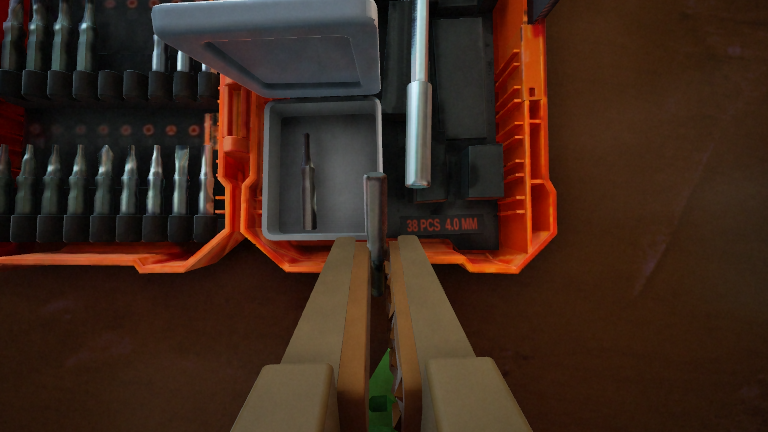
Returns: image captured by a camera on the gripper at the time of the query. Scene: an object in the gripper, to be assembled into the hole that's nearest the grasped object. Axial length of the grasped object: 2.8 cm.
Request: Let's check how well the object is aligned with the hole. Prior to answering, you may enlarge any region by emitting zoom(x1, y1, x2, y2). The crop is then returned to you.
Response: zoom(240, 62, 610, 432)
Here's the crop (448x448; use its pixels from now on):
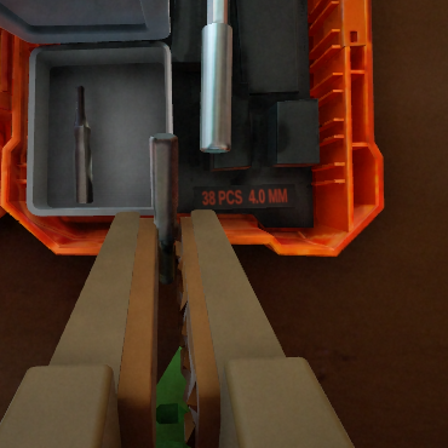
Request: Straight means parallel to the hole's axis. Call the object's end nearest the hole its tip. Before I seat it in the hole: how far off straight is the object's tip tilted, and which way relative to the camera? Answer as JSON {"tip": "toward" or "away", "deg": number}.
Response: {"tip": "away", "deg": 26.0}
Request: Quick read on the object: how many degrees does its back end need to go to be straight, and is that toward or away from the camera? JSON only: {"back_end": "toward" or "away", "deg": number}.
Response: {"back_end": "away", "deg": 26.0}
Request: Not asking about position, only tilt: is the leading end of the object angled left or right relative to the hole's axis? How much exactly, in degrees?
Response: Left, 0.7°
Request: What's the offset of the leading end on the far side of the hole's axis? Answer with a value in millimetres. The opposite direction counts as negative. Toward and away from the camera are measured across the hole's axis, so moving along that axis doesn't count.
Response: 9
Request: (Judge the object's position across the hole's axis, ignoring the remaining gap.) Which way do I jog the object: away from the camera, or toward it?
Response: toward
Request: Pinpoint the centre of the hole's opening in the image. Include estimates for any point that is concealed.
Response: (169, 413)
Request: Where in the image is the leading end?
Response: (166, 280)
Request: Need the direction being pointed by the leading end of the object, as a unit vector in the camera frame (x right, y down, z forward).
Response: [0.01, 0.92, 0.40]
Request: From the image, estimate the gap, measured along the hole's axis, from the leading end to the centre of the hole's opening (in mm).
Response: 19 mm
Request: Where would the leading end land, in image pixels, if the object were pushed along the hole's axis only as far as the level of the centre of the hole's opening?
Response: (170, 384)
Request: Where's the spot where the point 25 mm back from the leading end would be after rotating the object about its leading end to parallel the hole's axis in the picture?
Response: (161, 148)
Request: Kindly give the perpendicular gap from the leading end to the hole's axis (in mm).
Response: 9 mm
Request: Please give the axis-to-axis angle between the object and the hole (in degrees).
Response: 26.0°
